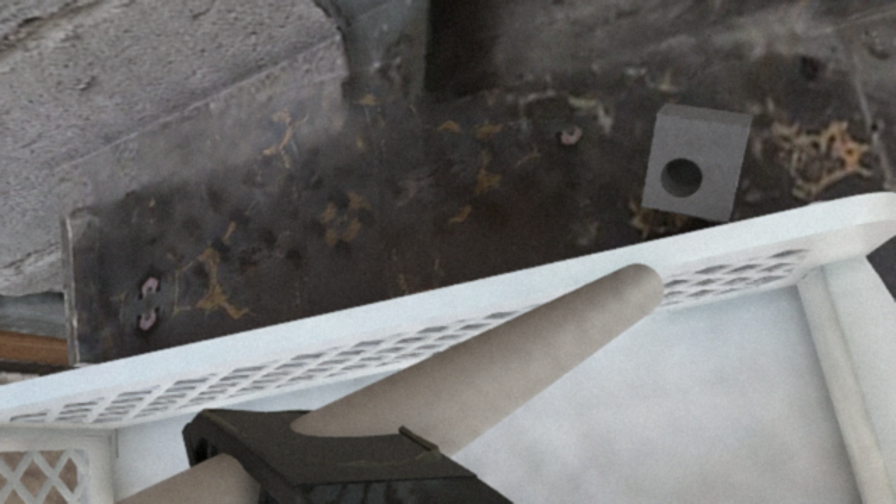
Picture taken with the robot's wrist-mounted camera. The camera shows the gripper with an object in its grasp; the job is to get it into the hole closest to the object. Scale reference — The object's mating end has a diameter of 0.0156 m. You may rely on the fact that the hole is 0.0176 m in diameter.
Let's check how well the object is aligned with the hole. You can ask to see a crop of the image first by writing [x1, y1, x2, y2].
[490, 100, 810, 420]
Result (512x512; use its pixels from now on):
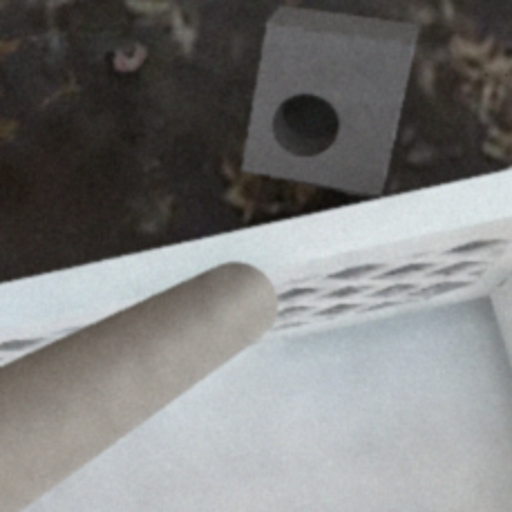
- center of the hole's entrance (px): (305, 125)
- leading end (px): (236, 302)
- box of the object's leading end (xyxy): [196, 261, 278, 343]
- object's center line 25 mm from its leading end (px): (197, 325)
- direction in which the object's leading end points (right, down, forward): [0.48, -0.12, 0.87]
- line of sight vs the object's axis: 18°
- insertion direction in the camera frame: [0.39, -0.33, 0.86]
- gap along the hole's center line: 122 mm
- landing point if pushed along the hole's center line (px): (313, 136)
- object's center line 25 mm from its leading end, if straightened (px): (211, 357)
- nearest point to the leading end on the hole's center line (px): (224, 286)

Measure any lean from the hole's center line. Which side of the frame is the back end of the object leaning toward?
Left

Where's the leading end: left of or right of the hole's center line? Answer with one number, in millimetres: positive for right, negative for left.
3

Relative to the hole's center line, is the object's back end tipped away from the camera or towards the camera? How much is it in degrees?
9° towards

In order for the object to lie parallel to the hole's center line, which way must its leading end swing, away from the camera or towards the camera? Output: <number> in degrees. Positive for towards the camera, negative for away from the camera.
9
